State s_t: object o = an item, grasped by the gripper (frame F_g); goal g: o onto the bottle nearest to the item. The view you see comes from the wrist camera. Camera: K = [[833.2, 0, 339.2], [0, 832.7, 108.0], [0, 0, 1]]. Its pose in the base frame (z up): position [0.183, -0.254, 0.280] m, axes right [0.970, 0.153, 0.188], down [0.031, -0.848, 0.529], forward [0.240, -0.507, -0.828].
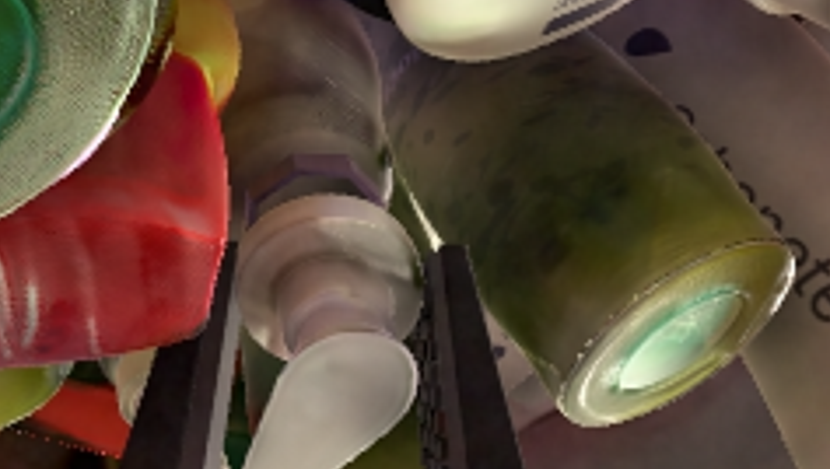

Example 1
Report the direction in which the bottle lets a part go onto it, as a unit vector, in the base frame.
[0.00, 0.00, -1.00]
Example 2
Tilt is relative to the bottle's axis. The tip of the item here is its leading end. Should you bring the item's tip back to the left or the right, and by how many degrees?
The left, 5.5°
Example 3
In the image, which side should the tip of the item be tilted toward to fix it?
Left
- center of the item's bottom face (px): x=325, y=269
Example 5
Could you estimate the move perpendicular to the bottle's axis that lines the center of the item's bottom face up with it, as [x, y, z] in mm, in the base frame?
[0.2, -0.6, 0.0]
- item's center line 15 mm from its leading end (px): x=331, y=330
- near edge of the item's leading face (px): x=307, y=193
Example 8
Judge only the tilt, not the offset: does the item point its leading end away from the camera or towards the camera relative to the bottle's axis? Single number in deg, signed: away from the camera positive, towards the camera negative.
+6.7
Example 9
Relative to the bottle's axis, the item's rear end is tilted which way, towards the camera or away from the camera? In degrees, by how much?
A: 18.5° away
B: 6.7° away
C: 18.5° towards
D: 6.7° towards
D
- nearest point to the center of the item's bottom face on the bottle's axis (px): x=326, y=271
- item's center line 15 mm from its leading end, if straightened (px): x=342, y=335
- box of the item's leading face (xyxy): [233, 191, 416, 339]
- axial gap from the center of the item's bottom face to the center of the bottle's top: 12.3 mm
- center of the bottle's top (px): x=314, y=225
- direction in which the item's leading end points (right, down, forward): [-0.07, -0.45, 0.89]
